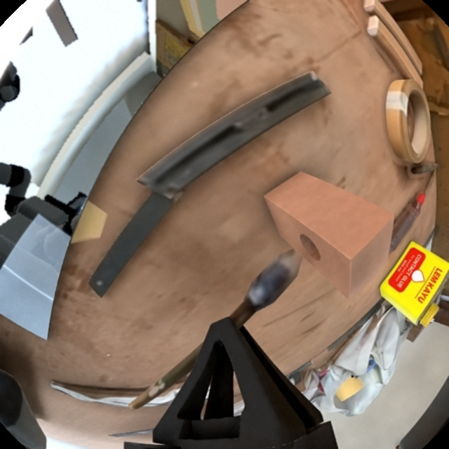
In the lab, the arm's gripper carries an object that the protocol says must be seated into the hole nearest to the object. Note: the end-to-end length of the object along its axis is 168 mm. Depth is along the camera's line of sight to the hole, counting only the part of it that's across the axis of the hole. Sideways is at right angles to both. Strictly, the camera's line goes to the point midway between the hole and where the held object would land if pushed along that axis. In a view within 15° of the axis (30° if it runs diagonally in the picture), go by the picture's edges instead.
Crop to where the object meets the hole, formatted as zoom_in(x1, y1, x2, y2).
zoom_in(180, 180, 360, 360)
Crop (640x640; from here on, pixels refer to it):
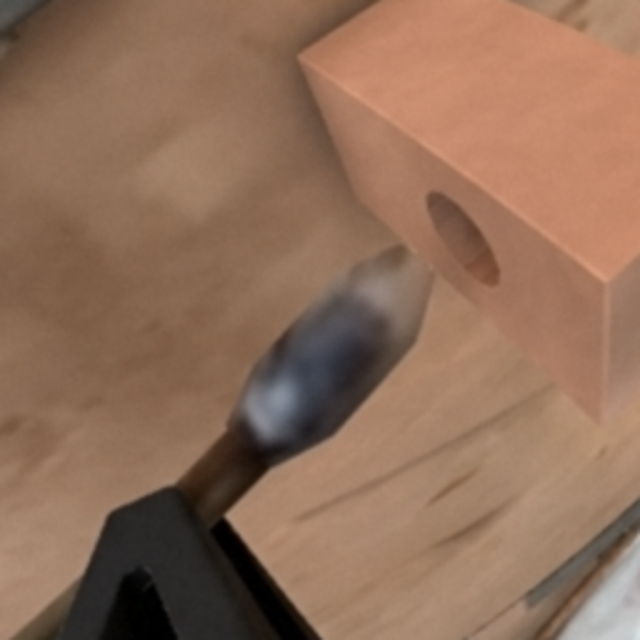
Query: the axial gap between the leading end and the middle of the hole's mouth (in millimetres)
8.1
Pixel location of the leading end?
[415, 261]
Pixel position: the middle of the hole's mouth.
[462, 239]
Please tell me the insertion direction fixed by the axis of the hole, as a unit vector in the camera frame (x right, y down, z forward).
[0.83, -0.55, 0.04]
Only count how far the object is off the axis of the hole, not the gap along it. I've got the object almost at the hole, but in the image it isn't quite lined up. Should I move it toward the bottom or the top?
bottom
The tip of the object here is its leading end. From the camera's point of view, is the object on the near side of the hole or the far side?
The far side.
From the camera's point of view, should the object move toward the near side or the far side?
Toward the near side.
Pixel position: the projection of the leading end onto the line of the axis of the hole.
[425, 268]
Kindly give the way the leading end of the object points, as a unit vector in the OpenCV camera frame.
[0.69, -0.72, 0.12]
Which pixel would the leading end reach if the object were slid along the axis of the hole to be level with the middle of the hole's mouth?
[451, 233]
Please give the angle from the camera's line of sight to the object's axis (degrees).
76
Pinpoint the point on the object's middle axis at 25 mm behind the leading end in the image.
[317, 374]
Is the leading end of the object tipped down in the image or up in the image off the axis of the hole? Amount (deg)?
13° up
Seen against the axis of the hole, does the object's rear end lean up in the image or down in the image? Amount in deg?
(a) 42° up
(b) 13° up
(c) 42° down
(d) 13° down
d
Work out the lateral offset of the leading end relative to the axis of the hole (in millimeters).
3.2
